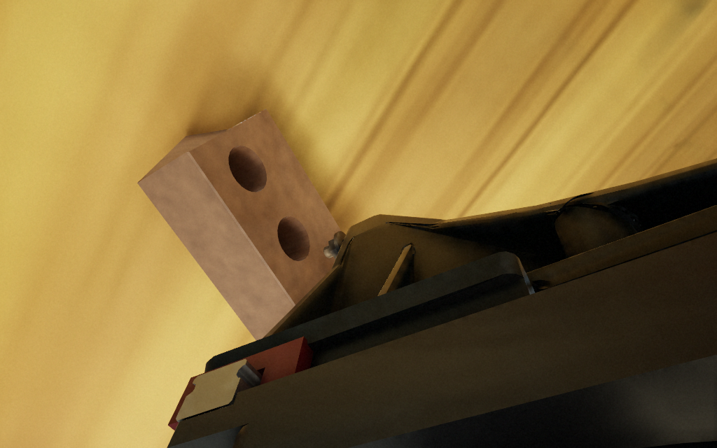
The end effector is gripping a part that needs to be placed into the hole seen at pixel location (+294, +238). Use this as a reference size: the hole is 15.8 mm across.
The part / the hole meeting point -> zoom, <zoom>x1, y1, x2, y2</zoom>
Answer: <zoom>250, 200, 370, 320</zoom>
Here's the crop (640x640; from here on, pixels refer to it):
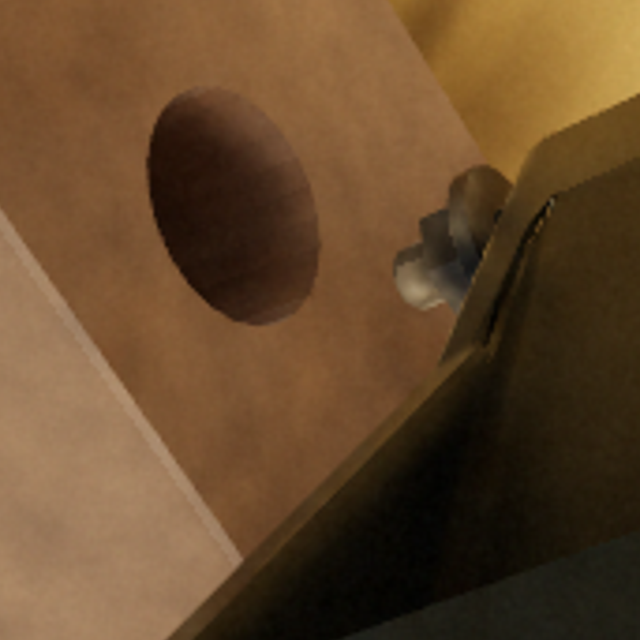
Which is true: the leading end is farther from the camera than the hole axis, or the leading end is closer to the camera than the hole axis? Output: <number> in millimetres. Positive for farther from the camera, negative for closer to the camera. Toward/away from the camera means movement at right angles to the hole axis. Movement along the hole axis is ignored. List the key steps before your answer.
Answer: Leading end at (407, 281), hole at (237, 204)
Gap along the axis ≈ 6.1 mm
Pushed straight in, it lands at (335, 306)
Its miss has a component of 57.5 px farther from the camera
Scale that way ≈ 9.58 px/mm
Offset = 57.5 / 9.58 = 6.0 mm
Answer: 6.0
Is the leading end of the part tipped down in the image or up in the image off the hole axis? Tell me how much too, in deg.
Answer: 2 deg down
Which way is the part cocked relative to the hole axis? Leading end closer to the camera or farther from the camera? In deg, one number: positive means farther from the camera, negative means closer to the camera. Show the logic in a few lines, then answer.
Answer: Leading end at (407, 281)
10 mm back along its center line: (539, 227)
If it were straight, that would be at (531, 237)
The difference has a component of 12.6 px farther from the camera
At about 8.46 px/mm, that's 12.6 / 8.46 = 1.5 mm
Its tail end leans asin(1.5 / 10) = 9° that way, so its leading end points closer to the camera
Answer: -9
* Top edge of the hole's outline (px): (193, 87)
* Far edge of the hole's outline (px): (309, 181)
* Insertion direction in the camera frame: [-0.81, 0.30, 0.50]
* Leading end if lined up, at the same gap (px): (309, 176)
